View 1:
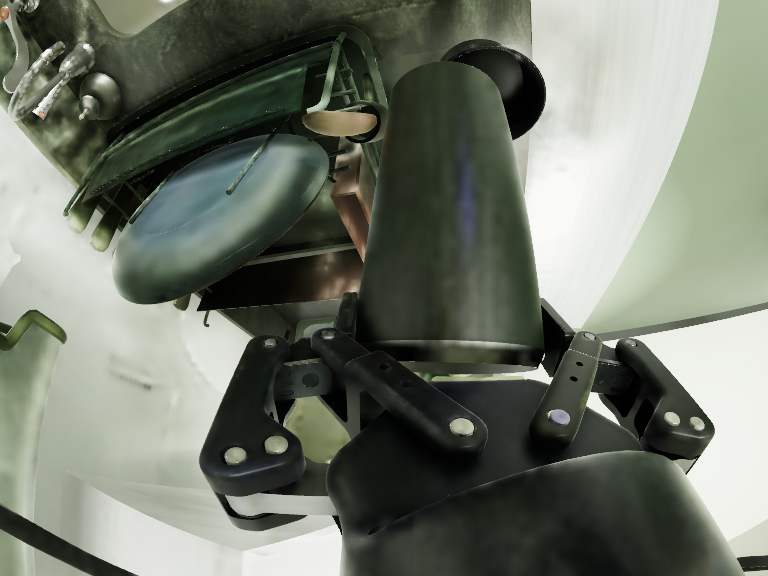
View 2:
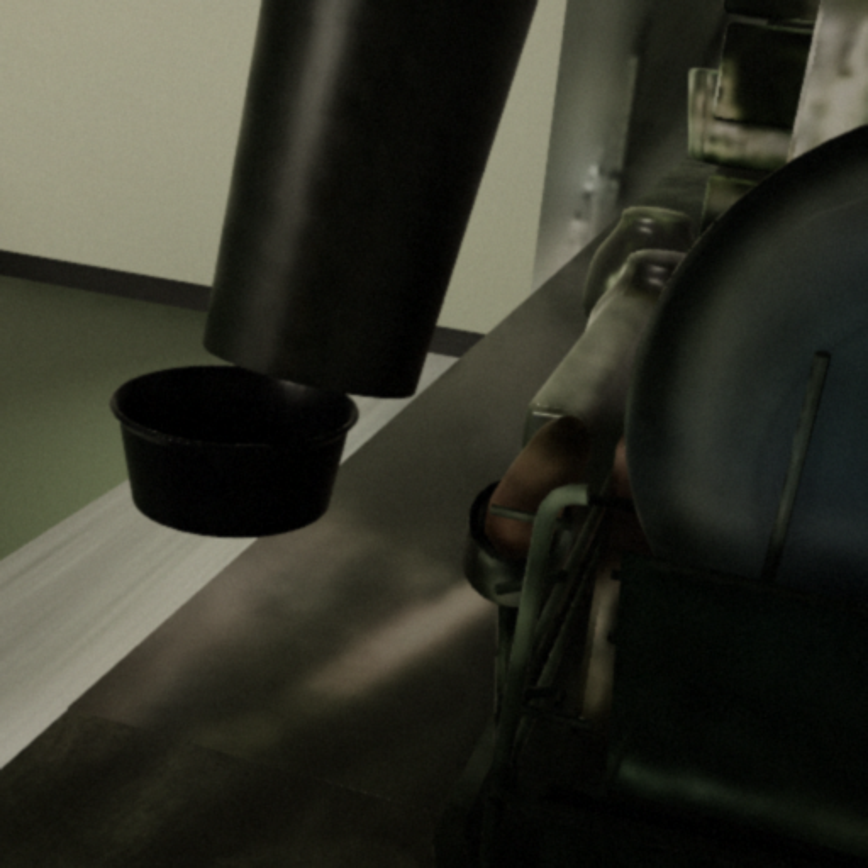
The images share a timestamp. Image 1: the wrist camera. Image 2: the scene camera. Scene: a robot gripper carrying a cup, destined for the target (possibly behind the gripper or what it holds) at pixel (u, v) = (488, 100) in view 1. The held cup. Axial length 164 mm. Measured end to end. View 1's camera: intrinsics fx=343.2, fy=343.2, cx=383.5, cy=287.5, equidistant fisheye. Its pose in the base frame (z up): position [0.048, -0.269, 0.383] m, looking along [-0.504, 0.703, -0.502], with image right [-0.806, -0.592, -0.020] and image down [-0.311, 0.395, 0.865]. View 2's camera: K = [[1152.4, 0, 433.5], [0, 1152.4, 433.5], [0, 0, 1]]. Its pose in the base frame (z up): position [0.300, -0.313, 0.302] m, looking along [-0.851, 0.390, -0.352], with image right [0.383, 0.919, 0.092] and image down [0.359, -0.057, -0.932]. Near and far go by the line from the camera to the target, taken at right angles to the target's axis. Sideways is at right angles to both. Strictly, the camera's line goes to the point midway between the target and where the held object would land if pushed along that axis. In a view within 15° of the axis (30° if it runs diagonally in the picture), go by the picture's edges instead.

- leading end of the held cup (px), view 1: [445, 104]
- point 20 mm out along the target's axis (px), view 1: [495, 114]
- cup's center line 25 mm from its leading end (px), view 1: [447, 132]
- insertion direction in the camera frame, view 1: [0.02, -0.86, 0.50]
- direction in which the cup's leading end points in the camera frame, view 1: [0.06, -0.95, 0.30]
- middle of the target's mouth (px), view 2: [237, 403]
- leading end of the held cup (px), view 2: [309, 368]
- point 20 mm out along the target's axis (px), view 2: [238, 348]
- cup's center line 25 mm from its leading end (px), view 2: [327, 294]
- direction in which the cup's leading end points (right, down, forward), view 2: [-0.24, 0.95, 0.18]
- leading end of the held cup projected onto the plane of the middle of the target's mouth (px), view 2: [306, 431]
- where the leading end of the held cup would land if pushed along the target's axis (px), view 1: [442, 89]
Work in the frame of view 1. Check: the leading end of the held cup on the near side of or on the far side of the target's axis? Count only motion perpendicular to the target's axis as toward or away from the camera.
near side
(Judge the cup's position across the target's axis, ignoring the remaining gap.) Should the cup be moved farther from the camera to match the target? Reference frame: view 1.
Yes
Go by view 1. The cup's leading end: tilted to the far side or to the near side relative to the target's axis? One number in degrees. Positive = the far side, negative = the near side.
-10
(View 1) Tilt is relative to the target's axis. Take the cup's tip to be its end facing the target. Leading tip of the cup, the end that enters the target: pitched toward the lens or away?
Toward the lens
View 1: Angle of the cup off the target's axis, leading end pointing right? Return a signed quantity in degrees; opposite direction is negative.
+8
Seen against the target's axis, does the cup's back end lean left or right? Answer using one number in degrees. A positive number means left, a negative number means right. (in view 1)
+8
